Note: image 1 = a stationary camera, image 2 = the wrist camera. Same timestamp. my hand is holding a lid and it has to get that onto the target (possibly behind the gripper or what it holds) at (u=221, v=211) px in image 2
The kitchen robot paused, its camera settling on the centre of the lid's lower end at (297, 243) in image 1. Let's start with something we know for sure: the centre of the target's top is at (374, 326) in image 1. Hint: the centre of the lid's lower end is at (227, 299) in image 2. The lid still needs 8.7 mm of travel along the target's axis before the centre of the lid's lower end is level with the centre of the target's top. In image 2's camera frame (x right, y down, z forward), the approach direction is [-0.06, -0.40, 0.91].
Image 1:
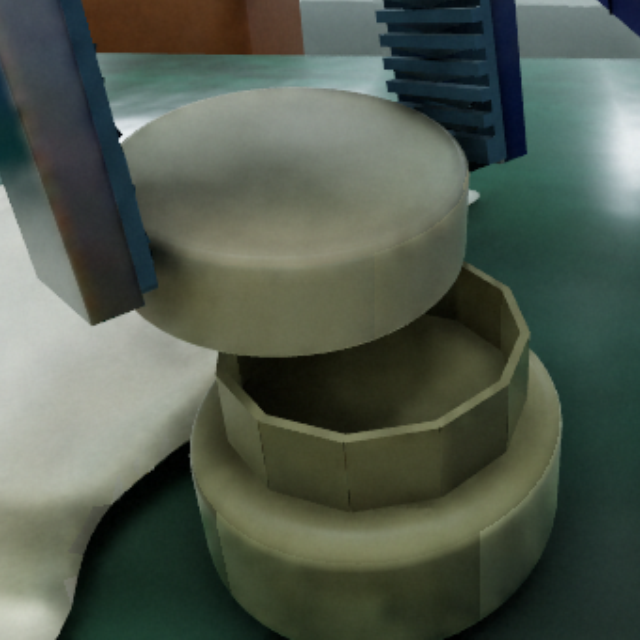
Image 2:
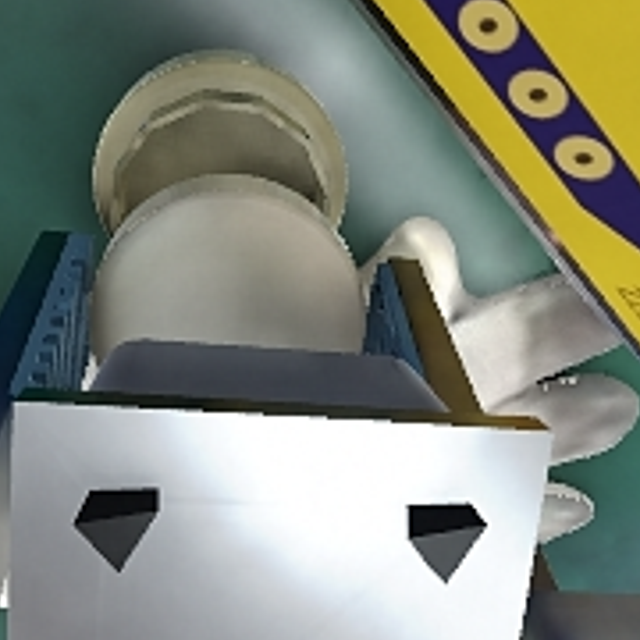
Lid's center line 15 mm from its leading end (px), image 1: (293, 158)
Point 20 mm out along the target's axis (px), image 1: (367, 208)
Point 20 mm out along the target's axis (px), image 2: (221, 247)
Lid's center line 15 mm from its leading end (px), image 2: (228, 327)
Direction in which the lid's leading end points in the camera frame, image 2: [-0.07, -0.31, 0.95]
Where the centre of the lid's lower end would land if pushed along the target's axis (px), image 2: (227, 281)
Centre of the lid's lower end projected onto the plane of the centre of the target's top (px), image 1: (302, 289)
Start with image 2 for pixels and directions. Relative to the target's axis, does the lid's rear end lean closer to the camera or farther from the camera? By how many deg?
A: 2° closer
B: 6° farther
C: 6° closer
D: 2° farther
C
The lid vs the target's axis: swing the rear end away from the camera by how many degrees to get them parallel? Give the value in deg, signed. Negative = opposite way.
6
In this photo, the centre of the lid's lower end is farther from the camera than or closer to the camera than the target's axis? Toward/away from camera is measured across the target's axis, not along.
Farther
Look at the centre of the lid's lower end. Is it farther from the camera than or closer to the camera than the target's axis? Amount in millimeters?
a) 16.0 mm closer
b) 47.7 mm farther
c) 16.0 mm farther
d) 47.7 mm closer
c
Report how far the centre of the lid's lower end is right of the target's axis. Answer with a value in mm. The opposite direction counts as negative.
1.3
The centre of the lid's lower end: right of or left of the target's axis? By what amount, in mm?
Right, 1.3 mm
